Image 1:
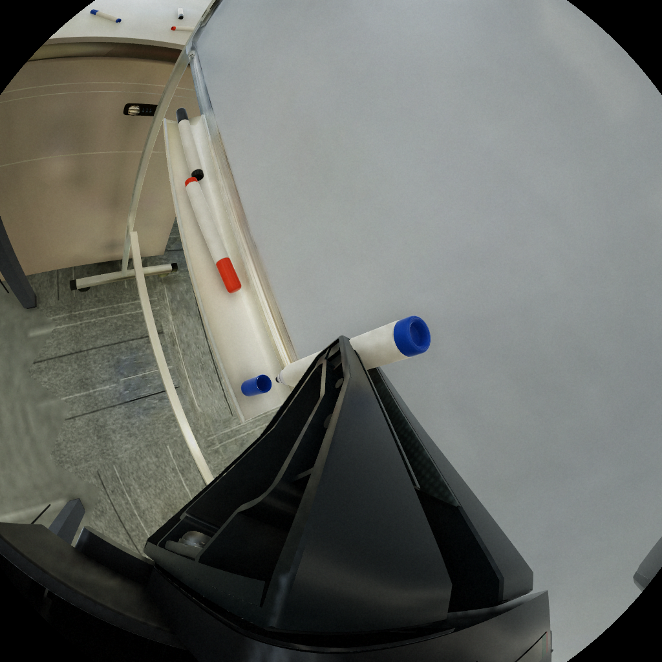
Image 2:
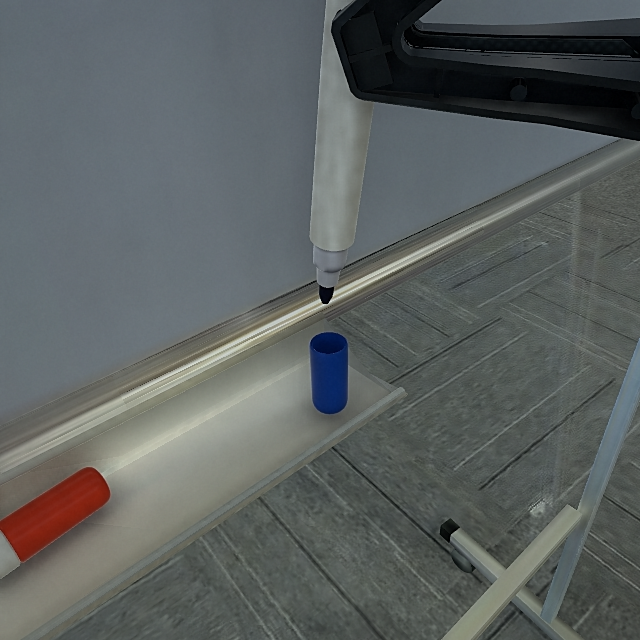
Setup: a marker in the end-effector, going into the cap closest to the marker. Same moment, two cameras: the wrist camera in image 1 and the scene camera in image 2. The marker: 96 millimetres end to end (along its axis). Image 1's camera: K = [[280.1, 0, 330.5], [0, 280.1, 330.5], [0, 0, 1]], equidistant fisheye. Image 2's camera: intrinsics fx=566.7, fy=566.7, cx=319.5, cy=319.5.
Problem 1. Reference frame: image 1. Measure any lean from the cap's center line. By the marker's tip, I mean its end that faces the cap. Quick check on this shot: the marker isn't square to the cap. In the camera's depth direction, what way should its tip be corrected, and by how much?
Toward the camera, 8°

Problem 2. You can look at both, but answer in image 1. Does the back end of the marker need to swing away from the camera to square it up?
Yes
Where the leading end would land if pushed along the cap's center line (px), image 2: (325, 339)
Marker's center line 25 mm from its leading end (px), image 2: (333, 221)
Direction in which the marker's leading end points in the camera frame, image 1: [-0.54, 0.26, 0.80]

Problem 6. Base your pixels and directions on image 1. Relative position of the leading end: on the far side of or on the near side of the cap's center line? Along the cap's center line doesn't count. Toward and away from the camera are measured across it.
Far side

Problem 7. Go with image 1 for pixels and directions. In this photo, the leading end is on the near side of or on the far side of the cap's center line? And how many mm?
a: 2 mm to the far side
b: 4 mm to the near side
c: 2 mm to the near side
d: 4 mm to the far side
a
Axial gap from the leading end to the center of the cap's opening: 12 mm
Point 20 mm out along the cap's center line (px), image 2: (328, 280)
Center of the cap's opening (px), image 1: (263, 383)
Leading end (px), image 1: (276, 379)
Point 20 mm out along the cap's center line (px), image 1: (281, 377)
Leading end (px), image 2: (325, 303)
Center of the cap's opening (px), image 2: (328, 343)
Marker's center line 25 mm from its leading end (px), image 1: (297, 373)
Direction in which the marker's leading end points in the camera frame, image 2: [-0.08, 0.75, 0.66]
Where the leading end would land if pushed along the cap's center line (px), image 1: (266, 383)
